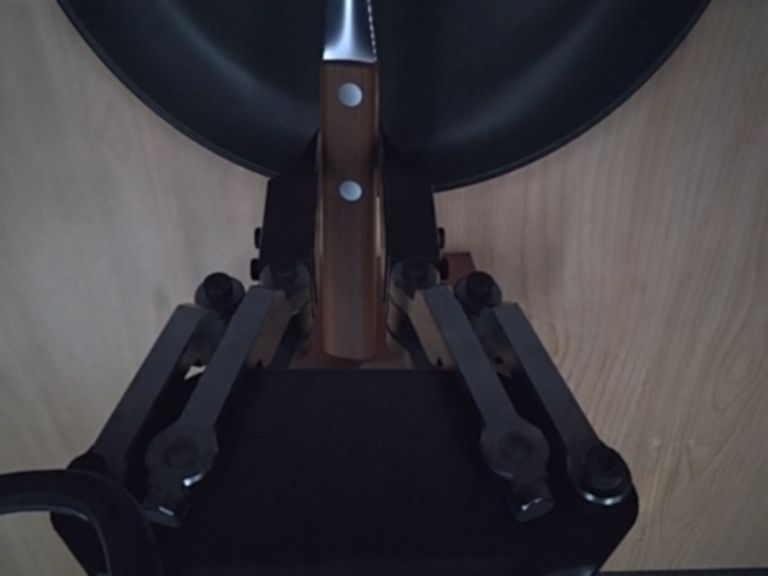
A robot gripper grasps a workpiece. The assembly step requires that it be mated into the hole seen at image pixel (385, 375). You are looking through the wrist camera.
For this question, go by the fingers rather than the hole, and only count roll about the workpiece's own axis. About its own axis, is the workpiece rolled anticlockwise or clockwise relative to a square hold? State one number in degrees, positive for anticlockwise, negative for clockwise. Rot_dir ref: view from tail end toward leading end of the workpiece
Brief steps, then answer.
Across its leading end, its midline runs from (326, 345) to (374, 352)
Square in the fingers, that would run from (325, 349) to (374, 349)
So it's rolled about 13° clockwise
=> -13
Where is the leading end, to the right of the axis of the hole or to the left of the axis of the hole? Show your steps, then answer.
Leading end at (350, 349), hole at (385, 375)
Gap along the axis ≈ 11.9 mm
Pushed straight in, it lands at (350, 374)
Its miss has a component of 35.6 px to the left
Scale that way ≈ 2.91 px/mm
Offset = 35.6 / 2.91 = 12.2 mm
=> left
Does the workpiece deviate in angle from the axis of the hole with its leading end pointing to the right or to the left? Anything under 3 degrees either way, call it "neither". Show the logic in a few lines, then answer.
Leading end at (350, 349)
50 mm back along its center line: (349, 222)
If it were straight, that would be at (349, 221)
The difference has a component of 0.7 px to the right
At about 3.45 px/mm, that's 0.7 / 3.45 = 0.2 mm
Its tail end leans asin(0.2 / 50) = 0° that way
=> neither
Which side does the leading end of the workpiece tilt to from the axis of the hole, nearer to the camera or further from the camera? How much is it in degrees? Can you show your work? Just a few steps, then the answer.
Leading end at (350, 349)
50 mm back along its center line: (349, 222)
If it were straight, that would be at (349, 221)
The difference has a component of 0.4 px nearer to the camera
At about 1.84 px/mm, that's 0.4 / 1.84 = 0.2 mm
Its tail end leans asin(0.2 / 50) = 0° that way
=> 0 degrees
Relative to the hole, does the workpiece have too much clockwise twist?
Yes.
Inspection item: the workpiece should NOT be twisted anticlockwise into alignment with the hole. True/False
False
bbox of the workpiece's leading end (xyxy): [324, 337, 375, 362]
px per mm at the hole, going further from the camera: 2.1
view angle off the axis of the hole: 46 degrees
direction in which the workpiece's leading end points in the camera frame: [-0.03, 0.79, 0.61]
